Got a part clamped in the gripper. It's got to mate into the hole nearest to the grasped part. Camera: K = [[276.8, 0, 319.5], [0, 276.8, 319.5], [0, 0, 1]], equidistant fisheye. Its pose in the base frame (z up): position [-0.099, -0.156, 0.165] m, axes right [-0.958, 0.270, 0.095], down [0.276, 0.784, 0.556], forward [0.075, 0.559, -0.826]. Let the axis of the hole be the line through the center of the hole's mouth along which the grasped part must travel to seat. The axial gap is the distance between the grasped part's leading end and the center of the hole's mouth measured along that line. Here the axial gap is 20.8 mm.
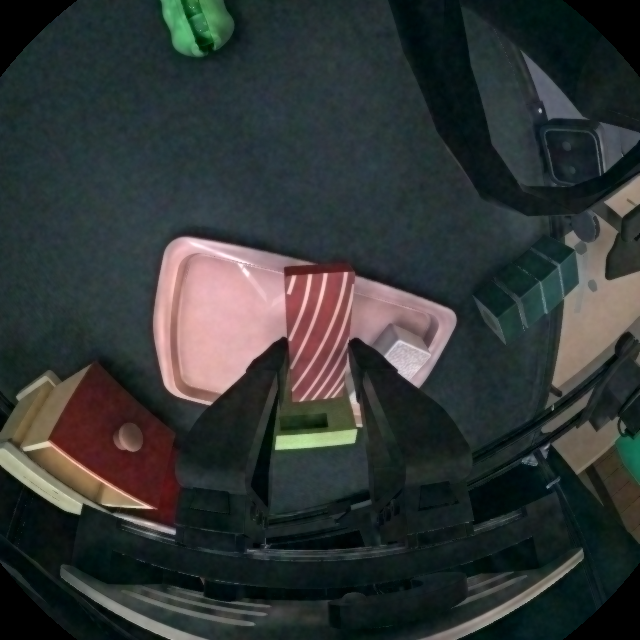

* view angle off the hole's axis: 35°
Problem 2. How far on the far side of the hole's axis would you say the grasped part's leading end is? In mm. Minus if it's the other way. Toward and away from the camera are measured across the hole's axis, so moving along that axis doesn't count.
4
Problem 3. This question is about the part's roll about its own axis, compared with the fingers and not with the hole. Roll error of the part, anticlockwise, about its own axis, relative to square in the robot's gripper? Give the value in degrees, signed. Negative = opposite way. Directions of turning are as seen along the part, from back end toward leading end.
10
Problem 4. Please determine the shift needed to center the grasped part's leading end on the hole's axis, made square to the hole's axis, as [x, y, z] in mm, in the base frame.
[8.1, -2.3, 3.7]
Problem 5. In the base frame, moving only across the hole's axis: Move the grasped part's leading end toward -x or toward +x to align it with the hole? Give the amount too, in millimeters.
+x, 8 mm
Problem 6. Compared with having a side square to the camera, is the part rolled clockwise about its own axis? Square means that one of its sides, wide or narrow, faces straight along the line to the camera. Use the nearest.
no
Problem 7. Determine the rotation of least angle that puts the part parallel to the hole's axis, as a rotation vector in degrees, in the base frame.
[0, 0, 1]
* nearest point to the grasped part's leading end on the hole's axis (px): [301, 399]
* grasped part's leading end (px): [316, 393]
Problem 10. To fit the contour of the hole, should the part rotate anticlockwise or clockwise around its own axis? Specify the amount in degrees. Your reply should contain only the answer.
clockwise, 5°
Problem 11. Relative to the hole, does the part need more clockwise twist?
Yes.
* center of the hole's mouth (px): [303, 421]
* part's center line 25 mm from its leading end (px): [317, 360]
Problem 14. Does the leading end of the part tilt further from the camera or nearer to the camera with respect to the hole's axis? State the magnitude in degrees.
0°
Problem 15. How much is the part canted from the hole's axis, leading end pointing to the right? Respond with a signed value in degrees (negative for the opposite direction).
-1
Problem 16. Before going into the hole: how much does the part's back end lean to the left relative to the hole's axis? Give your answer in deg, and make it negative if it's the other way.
-1
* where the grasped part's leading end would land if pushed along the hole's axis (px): [316, 416]
